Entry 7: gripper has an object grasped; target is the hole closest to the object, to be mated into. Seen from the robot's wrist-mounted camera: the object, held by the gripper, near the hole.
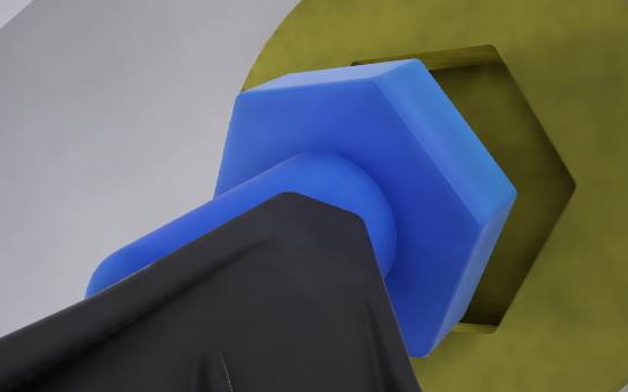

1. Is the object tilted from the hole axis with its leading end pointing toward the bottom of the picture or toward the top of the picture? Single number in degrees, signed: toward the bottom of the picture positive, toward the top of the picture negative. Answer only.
-21.7
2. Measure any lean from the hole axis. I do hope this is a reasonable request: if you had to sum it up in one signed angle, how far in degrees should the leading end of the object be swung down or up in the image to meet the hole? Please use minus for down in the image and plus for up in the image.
-21.7°
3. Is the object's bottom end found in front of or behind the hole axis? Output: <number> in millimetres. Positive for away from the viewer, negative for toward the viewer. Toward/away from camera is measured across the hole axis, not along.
1.8
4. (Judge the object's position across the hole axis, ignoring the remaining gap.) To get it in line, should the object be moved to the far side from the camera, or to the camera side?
To the camera side, 1.8 mm.
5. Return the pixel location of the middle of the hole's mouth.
(418, 189)
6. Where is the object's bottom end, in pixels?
(374, 193)
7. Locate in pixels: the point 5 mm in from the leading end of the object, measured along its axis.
(359, 204)
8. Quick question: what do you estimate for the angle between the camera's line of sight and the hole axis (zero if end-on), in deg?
26.8
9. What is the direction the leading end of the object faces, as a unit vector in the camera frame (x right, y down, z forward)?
[0.55, -0.31, 0.77]
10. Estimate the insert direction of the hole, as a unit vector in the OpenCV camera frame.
[0.58, 0.06, 0.82]
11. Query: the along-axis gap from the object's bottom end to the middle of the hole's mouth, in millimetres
12.0
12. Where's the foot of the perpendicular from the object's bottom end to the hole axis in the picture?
(385, 185)
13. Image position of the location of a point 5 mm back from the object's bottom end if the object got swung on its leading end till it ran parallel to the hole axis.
(358, 192)
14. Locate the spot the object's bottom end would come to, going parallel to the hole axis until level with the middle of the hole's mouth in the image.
(408, 197)
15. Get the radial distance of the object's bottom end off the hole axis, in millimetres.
2.4
